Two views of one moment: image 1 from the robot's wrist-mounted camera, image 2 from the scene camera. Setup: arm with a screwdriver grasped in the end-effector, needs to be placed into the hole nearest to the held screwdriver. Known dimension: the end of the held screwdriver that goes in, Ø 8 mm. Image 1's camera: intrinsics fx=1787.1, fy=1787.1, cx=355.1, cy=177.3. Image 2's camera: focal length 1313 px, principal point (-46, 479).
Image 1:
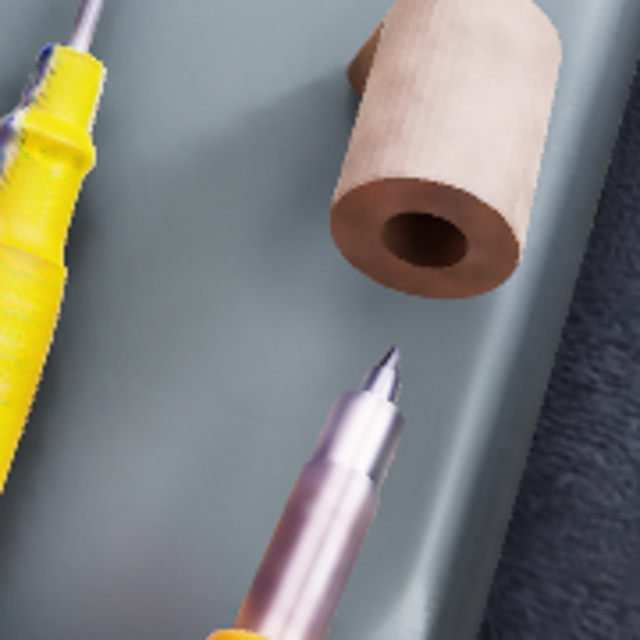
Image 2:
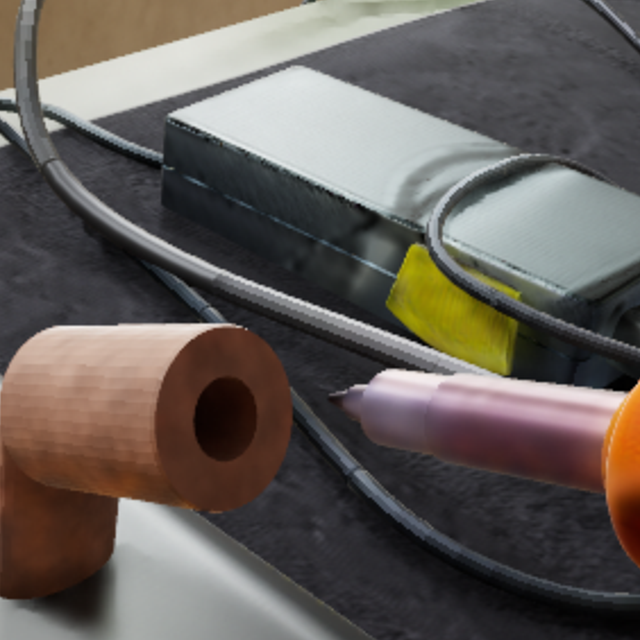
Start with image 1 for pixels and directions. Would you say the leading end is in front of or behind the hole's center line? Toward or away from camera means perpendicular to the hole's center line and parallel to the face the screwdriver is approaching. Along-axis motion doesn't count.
In front
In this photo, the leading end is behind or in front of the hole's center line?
In front
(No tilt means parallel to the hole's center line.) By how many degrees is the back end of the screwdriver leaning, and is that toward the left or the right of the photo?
7°, toward the left.
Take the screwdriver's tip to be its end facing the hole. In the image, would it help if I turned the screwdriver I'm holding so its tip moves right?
No
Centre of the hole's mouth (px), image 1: (423, 240)
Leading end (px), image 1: (396, 348)
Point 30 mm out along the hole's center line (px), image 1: (365, 484)
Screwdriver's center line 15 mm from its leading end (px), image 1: (344, 474)
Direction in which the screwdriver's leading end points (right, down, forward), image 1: [0.33, -0.72, 0.60]
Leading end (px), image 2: (330, 398)
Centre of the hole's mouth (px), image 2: (226, 419)
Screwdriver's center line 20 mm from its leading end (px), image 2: (492, 424)
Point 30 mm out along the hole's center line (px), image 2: (458, 436)
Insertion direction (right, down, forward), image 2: [-0.53, -0.09, 0.84]
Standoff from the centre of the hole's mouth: 16 mm
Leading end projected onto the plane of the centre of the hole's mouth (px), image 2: (214, 392)
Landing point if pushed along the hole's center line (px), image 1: (427, 220)
